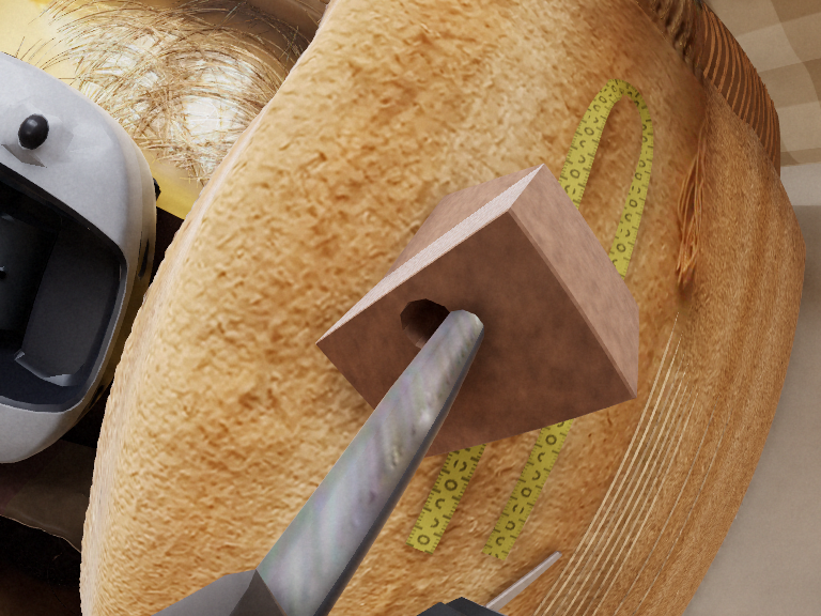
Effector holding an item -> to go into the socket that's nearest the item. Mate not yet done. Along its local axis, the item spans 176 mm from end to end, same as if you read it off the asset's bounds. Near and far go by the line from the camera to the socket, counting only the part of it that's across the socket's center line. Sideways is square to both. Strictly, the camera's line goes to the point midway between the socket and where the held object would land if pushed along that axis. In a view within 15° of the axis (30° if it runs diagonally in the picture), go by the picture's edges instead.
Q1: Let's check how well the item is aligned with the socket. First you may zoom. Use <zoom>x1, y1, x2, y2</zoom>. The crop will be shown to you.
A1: <zoom>320, 200, 600, 480</zoom>
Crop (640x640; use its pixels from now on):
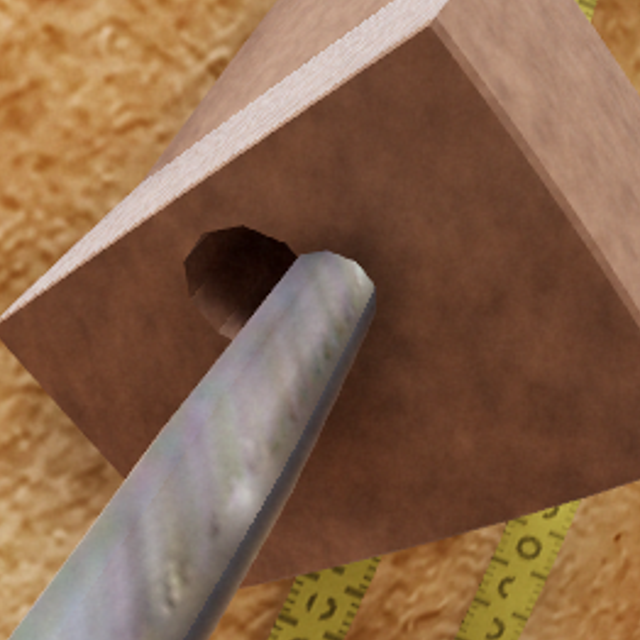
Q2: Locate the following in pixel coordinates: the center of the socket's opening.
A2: (250, 290)
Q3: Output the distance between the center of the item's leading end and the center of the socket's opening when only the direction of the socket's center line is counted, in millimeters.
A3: 4.2
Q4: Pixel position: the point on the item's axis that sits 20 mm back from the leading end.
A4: (250, 421)
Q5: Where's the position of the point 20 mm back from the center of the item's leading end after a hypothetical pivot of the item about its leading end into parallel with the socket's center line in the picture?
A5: (249, 420)
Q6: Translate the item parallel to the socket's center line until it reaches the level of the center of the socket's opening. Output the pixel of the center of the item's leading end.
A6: (344, 270)
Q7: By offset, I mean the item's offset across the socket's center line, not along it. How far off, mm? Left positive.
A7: -7.1 mm
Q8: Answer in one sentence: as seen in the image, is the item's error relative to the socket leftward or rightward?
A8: Its error is rightward.
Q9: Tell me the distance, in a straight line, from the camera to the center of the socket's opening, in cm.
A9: 10.6 cm
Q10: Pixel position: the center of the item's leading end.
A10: (330, 292)
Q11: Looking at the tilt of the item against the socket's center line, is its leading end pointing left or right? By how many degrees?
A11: 1 degree left
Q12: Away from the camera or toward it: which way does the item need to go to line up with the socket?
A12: away
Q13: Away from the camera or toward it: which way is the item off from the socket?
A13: toward
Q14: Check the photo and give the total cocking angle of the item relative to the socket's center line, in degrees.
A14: 1
